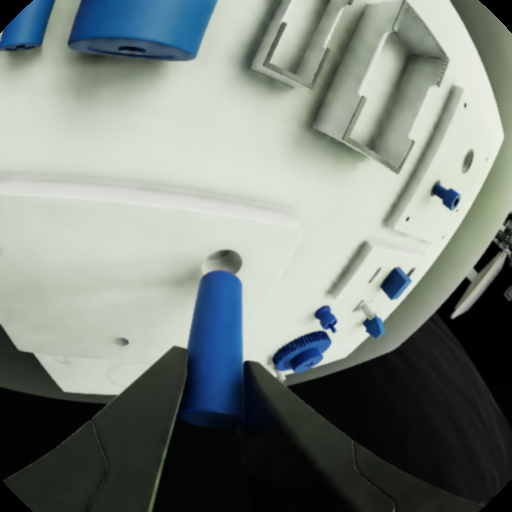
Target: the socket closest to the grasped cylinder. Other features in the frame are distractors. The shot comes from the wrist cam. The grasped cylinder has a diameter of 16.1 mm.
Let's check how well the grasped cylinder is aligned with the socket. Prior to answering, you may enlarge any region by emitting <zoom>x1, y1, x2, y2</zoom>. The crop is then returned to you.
<zoom>150, 190, 380, 420</zoom>
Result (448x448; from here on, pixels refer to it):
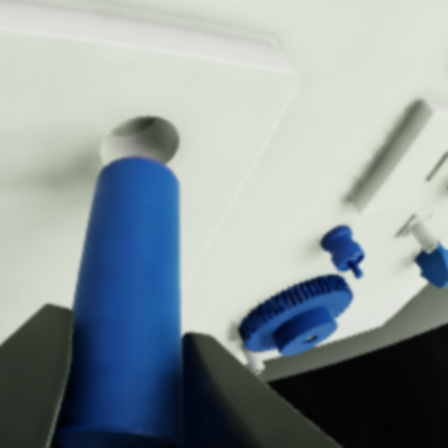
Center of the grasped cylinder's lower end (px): (138, 187)
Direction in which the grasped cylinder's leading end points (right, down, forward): [-0.05, -0.57, 0.82]
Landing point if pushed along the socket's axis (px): (125, 148)
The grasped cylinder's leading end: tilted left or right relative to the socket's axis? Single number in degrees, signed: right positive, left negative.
16
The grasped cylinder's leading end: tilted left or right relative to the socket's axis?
Right
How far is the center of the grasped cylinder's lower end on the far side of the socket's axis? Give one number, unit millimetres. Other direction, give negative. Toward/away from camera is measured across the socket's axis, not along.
-1.3
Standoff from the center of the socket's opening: 11.3 mm
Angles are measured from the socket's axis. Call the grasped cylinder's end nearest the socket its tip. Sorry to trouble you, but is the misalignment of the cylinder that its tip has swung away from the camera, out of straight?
Yes
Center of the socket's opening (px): (140, 148)
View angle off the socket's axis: 45°
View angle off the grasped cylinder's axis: 42°
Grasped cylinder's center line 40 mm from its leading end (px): (121, 386)
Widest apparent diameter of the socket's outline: 79 px
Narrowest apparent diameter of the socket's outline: 56 px
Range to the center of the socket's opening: 9.6 cm
